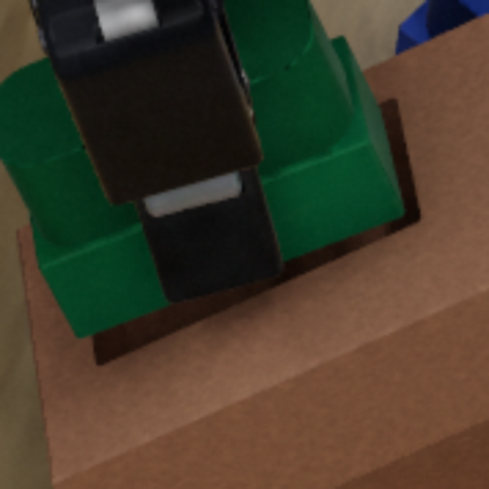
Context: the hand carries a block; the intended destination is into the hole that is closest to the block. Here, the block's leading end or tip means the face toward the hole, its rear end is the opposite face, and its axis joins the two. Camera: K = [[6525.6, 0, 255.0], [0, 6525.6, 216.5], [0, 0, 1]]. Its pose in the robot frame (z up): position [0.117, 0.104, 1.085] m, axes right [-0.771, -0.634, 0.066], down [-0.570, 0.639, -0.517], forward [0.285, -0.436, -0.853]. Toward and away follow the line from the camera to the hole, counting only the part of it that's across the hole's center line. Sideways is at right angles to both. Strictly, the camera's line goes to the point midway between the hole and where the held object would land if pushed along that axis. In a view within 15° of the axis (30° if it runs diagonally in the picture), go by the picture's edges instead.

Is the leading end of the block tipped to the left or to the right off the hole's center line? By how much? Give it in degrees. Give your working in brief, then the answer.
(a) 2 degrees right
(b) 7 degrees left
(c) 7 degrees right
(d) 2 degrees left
Leading end at (229, 223)
10 mm back along its center line: (209, 184)
If it were straight, that would be at (204, 188)
The difference has a component of 6.6 px to the right
At about 5.63 px/mm, that's 6.6 / 5.63 = 1.2 mm
Its rear end leans asin(1.2 / 10) = 7° that way, so its leading end points to the left
=> b
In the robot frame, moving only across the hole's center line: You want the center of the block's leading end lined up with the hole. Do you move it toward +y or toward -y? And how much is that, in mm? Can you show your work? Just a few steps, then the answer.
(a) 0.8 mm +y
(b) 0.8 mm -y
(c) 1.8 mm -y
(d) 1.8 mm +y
Move to the right ≈ 1.7 mm, along [-0.29, -0.89, 0.35]
Move further from the camera ≈ 0.6 mm, along [0.81, -0.43, -0.41]
y: 1.7 × -0.89 + 0.6 × -0.43 = -1.8 mm
=> c
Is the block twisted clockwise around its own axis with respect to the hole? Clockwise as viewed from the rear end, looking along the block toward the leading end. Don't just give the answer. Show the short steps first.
Across its leading end, its midline runs from (67, 285) to (393, 160)
Matched to the hole, that would run from (66, 281) to (393, 164)
So it's rolled about 2° anticlockwise
=> No
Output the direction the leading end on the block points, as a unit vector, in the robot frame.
[-0.48, -0.06, -0.87]
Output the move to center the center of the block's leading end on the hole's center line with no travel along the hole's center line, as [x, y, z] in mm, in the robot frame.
[0.0, -1.7, 0.3]
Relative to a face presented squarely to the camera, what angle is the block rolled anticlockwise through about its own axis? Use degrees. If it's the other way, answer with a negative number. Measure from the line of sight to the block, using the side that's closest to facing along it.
-10
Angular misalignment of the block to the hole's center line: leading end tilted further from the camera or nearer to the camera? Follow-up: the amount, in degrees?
1 degree nearer
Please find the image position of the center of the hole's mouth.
(246, 231)
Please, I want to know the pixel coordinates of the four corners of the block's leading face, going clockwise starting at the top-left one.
(57, 230), (380, 106), (406, 215), (77, 341)
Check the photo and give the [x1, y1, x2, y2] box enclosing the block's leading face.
[57, 106, 406, 341]
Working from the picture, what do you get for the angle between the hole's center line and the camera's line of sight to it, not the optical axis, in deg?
50
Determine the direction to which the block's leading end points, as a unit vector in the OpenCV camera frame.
[0.35, 0.69, 0.63]
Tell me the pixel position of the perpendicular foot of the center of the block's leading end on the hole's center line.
(235, 216)
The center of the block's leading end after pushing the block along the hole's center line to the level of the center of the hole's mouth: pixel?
(240, 238)
